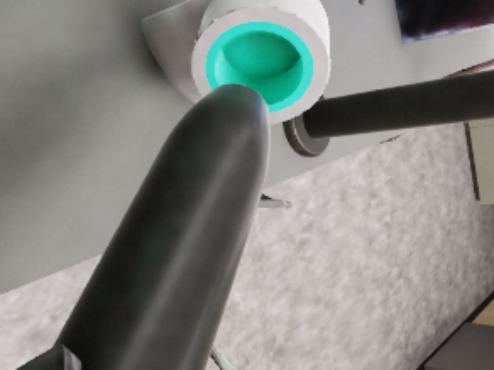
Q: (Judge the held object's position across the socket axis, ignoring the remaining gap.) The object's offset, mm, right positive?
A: -6 mm
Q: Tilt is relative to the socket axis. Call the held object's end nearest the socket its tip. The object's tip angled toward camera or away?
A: toward
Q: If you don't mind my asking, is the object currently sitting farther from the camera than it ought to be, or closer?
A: farther
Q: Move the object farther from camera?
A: No
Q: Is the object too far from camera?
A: Yes
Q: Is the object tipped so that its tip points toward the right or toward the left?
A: Its tip points toward the right.
